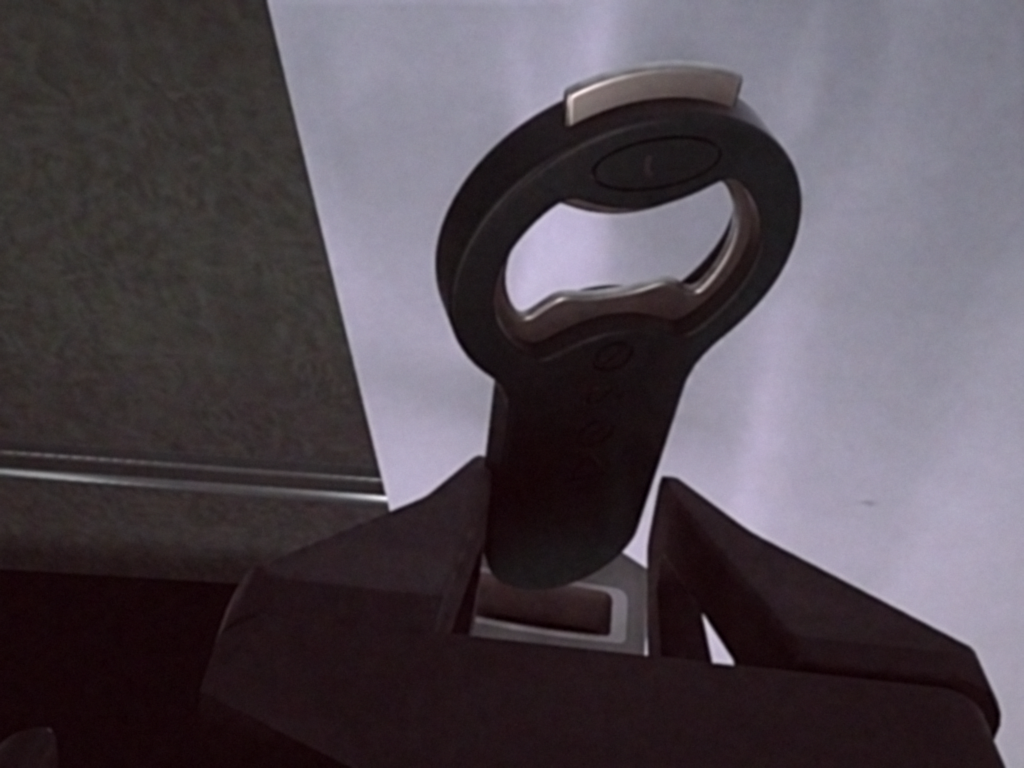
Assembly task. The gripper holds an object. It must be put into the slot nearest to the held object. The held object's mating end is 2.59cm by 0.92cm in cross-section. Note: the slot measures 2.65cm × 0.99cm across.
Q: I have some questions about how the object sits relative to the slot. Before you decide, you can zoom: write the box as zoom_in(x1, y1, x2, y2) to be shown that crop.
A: zoom_in(190, 158, 800, 768)
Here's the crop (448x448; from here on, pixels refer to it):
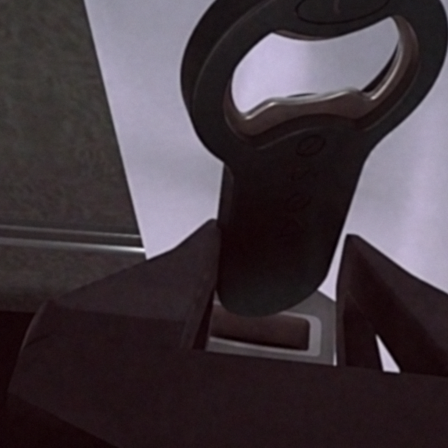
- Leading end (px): (262, 301)
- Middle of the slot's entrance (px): (257, 327)
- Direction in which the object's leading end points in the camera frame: [-0.10, 0.67, 0.74]
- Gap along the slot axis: 15 mm
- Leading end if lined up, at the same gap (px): (265, 295)
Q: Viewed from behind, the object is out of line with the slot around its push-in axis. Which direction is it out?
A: Counterclockwise
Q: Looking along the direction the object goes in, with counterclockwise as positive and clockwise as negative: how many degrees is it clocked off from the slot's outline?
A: 23.7°
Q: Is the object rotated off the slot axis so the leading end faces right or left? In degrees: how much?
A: 0.9 deg right
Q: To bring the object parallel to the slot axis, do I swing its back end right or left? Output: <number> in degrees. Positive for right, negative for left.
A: +0.9
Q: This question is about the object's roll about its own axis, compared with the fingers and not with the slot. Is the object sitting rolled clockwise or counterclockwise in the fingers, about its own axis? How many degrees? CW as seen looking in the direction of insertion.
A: 21.9 deg counterclockwise
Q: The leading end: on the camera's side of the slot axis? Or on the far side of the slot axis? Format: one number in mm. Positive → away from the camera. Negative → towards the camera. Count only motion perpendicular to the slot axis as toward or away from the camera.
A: -2
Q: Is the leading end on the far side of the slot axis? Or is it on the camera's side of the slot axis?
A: Camera's side
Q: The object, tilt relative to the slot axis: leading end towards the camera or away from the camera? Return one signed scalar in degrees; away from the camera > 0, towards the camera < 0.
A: -0.8
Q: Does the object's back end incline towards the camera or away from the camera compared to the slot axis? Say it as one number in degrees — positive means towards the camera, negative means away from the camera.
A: -0.8
